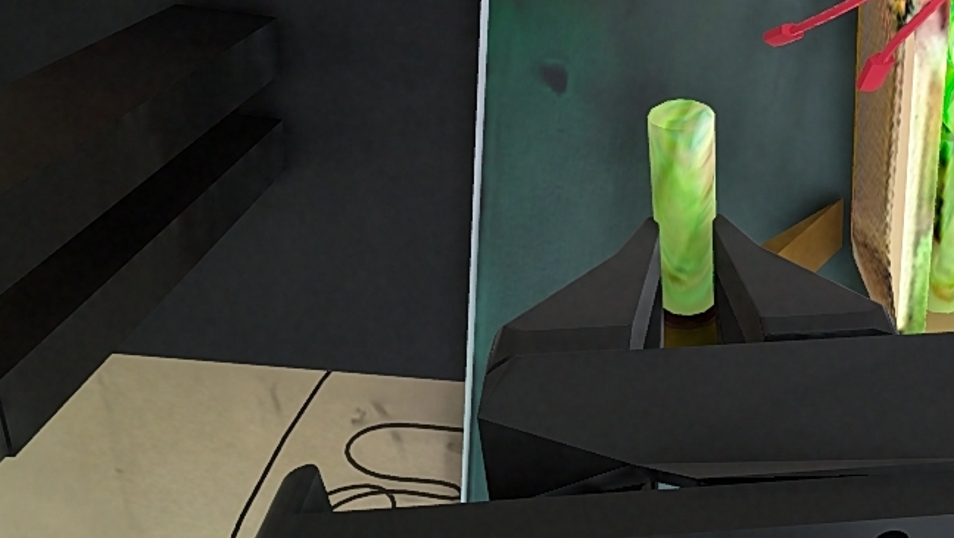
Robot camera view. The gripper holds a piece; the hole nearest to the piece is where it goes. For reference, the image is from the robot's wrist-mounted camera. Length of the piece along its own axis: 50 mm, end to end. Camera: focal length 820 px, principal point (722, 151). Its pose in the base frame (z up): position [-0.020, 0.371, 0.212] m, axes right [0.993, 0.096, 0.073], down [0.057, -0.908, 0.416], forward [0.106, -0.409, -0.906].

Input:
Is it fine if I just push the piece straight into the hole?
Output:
Not yet. Tilt the piece's back end 4° to the far side, pivoting on its leading end. Then push it straight in.

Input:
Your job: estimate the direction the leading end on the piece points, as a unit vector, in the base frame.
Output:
[0.11, -0.99, -0.07]

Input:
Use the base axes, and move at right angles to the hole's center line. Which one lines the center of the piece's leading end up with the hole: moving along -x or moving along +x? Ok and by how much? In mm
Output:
0.0 mm

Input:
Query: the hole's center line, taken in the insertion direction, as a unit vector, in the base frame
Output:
[0.14, -0.99, 0.00]

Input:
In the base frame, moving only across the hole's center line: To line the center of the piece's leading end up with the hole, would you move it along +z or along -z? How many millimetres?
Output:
0.1 mm +z

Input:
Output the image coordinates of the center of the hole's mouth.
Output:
(688, 306)

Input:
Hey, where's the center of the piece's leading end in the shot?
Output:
(687, 299)

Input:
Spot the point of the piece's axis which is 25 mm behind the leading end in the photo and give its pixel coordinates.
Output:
(684, 211)

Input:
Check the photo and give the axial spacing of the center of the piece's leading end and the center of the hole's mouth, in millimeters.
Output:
1.9

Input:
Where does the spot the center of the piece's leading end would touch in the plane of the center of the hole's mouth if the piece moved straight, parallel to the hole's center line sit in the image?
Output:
(688, 306)
